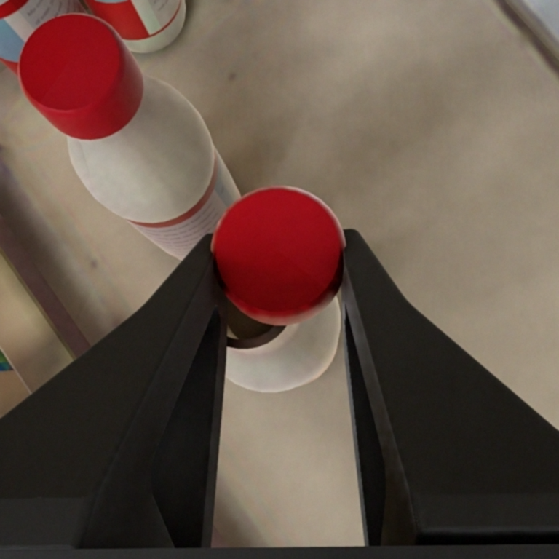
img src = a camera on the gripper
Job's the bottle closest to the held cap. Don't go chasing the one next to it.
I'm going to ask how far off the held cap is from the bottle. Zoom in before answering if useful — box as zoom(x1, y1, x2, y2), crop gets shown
zoom(60, 30, 400, 370)
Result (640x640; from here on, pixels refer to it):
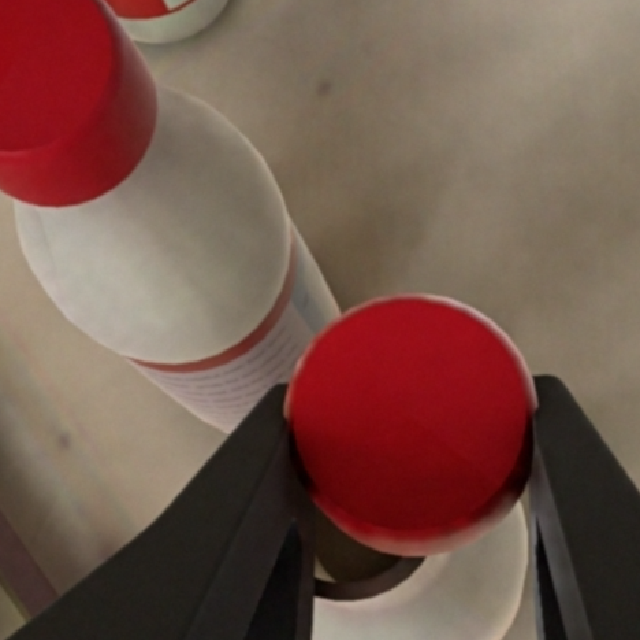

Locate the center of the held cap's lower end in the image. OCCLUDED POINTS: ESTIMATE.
(417, 438)

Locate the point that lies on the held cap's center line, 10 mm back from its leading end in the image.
(411, 422)

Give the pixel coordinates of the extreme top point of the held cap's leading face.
(417, 323)

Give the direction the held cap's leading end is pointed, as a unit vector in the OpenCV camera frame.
[0.06, 0.14, 0.99]

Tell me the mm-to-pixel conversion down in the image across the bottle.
9.2

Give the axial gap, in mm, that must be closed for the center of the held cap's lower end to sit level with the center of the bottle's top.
Hard to tell from nearly end-on: roughly 0 to 9 mm. A look from the side would settle it.

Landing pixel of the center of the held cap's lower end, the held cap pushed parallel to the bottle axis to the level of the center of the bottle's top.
(420, 443)

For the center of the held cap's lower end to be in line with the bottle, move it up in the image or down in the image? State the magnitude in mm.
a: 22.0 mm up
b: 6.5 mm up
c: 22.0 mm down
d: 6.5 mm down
d

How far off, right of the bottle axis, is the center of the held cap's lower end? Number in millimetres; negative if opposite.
8.1

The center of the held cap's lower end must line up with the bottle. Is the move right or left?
Left

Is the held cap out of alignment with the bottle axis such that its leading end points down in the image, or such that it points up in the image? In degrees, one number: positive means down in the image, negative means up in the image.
0

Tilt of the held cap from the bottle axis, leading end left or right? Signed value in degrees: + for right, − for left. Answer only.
-1
